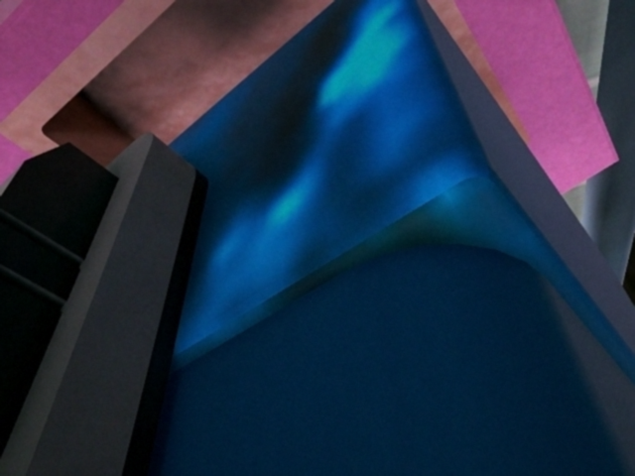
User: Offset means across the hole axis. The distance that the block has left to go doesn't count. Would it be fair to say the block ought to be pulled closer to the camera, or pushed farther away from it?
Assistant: pulled

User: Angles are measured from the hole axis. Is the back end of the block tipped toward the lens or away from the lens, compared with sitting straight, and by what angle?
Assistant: Toward the lens, 3°

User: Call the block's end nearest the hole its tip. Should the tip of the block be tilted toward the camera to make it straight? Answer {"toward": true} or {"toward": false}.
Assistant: {"toward": true}

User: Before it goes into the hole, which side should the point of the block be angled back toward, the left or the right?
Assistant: It should be angled back toward the left.

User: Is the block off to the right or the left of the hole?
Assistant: It's off to the right.

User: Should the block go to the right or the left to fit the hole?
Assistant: It should go to the left.

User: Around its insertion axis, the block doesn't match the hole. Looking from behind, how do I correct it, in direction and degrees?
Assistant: Clockwise by 3°

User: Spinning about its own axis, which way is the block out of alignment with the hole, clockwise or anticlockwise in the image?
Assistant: It's out anticlockwise.
